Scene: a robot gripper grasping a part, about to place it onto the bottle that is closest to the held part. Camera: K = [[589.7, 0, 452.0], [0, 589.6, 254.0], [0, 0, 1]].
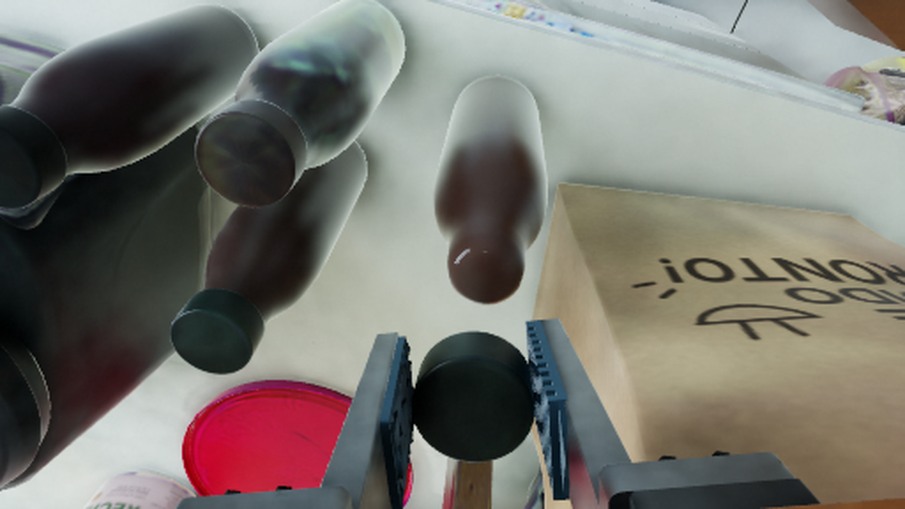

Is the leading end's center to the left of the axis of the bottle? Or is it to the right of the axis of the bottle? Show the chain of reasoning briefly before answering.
Leading end at [475, 381], bottle at [485, 278]
Gap along the axis ≈ 44.9 mm
Pushed straight on, it lands at [481, 289]
Its miss has a component of 3.5 px to the left
Scale that way ≈ 2.95 px/mm
Offset = 3.5 / 2.95 = 1.2 mm
So: left
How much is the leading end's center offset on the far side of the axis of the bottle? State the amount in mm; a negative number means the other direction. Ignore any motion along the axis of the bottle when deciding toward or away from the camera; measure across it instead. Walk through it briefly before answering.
Leading end at [475, 381], bottle at [485, 278]
Gap along the axis ≈ 44.9 mm
Pushed straight on, it lands at [481, 289]
Its miss has a component of 10.8 px further from the camera
Scale that way ≈ 2.45 px/mm
Offset = 10.8 / 2.45 = 4.4 mm
So: 4.4
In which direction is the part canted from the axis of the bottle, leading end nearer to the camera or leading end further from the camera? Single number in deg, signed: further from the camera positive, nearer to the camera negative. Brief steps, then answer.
If it were straight, the part would be seen about 43° from end-on
It's seen about 32° from end-on
Its rear end leans 43 - 32 = 11° nearer to the camera, so its leading end points further from the camera
So: 11
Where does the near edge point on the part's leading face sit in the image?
[478, 329]
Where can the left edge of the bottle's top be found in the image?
[453, 276]
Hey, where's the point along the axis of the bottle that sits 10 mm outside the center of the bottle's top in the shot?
[484, 295]
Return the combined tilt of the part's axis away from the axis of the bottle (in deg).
11
